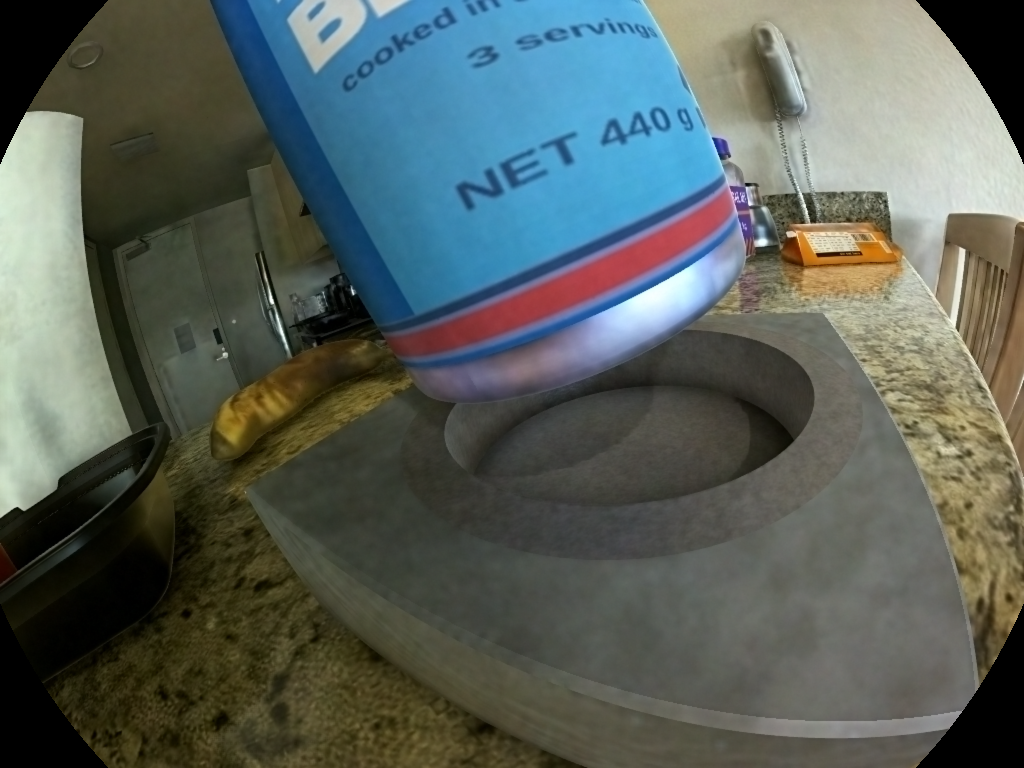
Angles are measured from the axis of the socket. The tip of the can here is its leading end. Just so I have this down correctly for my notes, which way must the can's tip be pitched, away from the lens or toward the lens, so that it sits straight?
Toward
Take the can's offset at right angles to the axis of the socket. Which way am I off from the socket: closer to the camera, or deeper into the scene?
Deeper into the scene.
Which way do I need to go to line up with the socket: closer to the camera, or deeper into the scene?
Closer to the camera.
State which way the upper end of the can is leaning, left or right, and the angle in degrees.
Left, 11.9 degrees
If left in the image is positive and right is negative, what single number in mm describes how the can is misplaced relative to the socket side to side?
+7.9 mm
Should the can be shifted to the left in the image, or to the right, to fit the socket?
It should be shifted to the right.
